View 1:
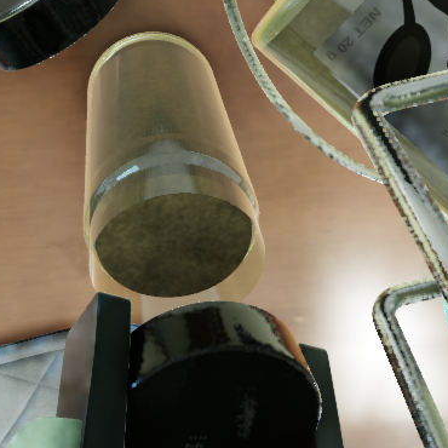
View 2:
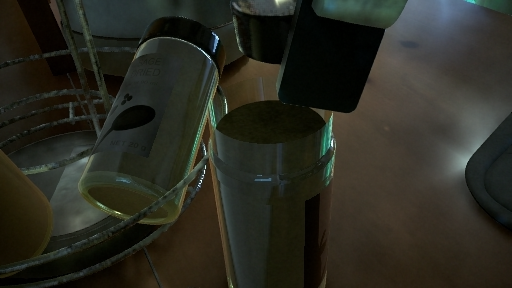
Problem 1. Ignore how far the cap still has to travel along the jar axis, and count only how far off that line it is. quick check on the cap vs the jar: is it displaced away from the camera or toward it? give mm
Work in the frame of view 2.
away from the camera, 11 mm
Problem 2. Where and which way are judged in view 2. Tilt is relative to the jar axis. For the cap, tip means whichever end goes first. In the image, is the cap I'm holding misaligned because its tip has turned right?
Yes
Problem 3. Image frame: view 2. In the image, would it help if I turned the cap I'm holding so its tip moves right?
No
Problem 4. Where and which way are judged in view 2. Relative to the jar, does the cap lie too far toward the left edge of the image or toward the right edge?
It lies too far toward the right edge.
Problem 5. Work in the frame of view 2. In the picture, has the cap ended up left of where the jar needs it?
No
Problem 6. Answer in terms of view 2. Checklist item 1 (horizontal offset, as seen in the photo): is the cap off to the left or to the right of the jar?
Right
